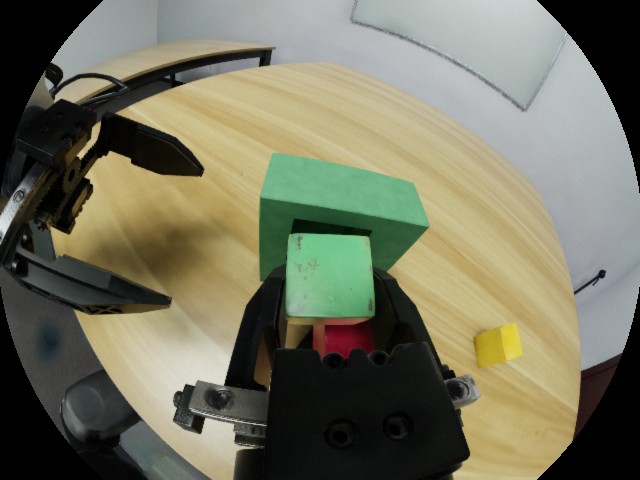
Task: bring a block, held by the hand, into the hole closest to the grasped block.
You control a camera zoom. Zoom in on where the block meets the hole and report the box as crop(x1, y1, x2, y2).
crop(230, 190, 430, 390)
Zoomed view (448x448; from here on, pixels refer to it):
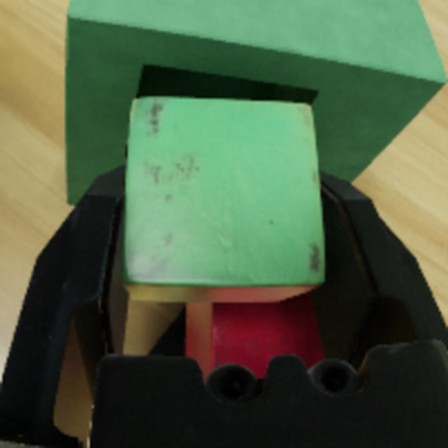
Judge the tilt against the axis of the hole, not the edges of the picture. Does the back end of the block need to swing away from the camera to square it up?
No
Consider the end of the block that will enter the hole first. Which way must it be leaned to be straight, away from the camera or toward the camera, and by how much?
Away from the camera, 9°
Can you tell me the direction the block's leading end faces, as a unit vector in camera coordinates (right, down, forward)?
[0.00, -0.90, 0.44]
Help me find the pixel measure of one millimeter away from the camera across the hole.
2.0
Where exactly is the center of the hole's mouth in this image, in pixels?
[214, 127]
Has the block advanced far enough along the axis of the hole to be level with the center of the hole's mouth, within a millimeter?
no
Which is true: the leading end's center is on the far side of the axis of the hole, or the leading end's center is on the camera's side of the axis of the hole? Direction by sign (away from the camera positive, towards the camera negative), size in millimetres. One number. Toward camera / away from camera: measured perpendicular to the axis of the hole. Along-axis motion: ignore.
-8.3
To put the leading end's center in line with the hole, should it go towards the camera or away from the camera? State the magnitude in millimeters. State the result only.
away, 8.3 mm
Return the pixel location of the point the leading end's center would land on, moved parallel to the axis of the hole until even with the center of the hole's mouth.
[213, 109]
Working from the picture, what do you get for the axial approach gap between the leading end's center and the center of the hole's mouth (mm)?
7.7 mm
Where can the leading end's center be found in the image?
[214, 134]
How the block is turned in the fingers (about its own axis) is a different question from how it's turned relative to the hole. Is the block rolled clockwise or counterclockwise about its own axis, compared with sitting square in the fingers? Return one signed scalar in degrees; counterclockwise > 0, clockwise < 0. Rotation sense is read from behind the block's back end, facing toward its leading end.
-2
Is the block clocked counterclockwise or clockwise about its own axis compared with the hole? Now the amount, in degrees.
counterclockwise, 8 deg
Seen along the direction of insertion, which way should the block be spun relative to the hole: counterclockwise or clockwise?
It should be spun clockwise.
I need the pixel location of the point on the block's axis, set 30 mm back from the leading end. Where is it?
[215, 255]
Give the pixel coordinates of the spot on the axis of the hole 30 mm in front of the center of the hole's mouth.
[214, 231]
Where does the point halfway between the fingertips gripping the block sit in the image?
[213, 187]
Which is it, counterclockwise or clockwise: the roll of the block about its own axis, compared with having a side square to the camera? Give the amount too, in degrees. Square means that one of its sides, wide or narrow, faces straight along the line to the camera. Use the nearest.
clockwise, 7 deg
